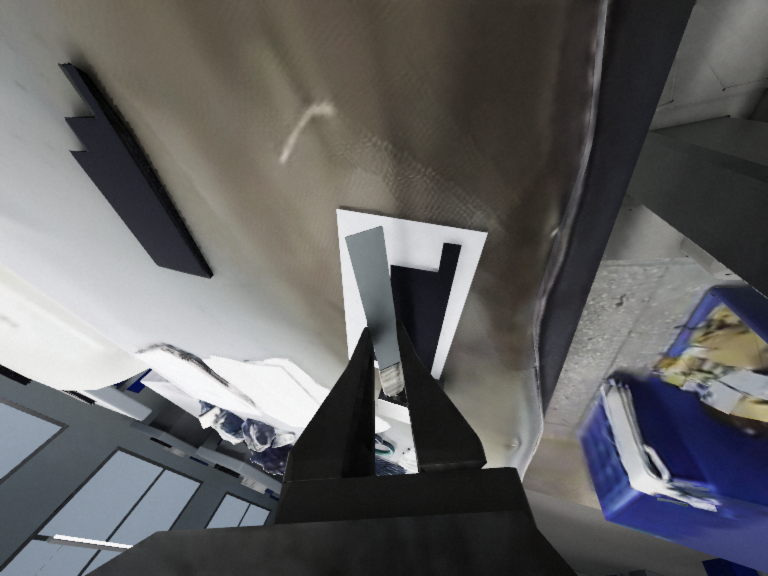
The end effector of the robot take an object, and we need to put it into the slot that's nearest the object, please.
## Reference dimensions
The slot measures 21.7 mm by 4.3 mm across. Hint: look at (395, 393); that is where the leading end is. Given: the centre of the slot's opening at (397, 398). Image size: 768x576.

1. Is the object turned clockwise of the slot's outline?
No.
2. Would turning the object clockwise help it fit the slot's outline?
Yes.
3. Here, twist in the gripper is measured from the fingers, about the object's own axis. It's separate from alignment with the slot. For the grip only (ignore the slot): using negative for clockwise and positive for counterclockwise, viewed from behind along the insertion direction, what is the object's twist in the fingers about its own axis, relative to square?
20.9°
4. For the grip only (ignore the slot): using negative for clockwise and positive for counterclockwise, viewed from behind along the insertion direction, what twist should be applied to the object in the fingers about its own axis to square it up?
-20.9°
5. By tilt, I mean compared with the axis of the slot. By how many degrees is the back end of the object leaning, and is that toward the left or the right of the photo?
6.5°, toward the left.
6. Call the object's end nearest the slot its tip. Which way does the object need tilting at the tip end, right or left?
Left
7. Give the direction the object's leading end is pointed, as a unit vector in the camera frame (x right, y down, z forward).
[0.12, 0.75, 0.65]
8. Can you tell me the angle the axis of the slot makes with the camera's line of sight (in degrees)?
23.7
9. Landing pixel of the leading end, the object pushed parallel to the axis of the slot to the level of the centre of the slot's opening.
(395, 397)
